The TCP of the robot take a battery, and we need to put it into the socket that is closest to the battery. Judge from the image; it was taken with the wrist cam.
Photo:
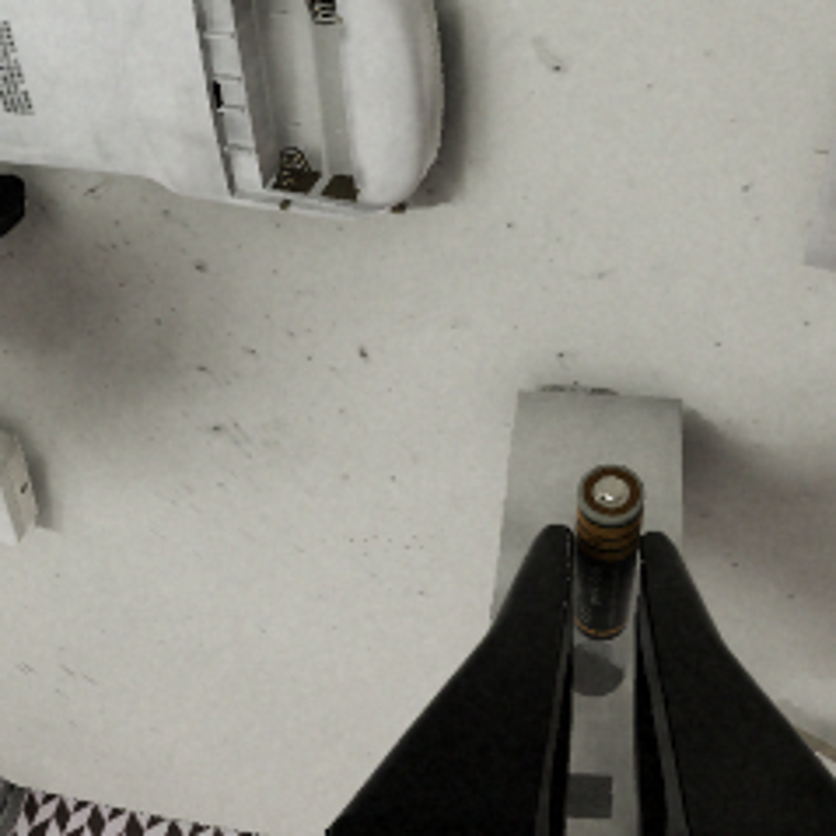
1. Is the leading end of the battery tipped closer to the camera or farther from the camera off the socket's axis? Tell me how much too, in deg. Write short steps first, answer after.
If it were straight, the battery would be seen about 31° from end-on
It's seen about 26° from end-on
Its back end leans 31 - 26 = 5° closer to the camera, so its leading end points farther from the camera
Final answer: 5° farther
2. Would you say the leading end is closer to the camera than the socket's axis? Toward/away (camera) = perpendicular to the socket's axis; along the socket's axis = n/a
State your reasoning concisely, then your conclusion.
Leading end at [600, 618], socket at [593, 668]
Gap along the axis ≈ 14.1 mm
Pushed straight in, it lands at [598, 656]
Its miss has a component of 12.4 px farther from the camera
Scale that way ≈ 4.6 px/mm
Offset = 12.4 / 4.6 = 2.7 mm
Final answer: No
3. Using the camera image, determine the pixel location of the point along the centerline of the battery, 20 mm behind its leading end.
[605, 565]
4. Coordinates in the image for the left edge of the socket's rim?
[561, 666]
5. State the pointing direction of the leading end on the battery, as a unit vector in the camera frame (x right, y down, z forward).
[-0.09, 0.62, 0.78]
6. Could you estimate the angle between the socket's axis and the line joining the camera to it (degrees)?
28
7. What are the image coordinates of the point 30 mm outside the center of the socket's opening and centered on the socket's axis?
[597, 583]
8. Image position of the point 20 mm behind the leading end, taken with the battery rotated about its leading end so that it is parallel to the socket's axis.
[603, 556]
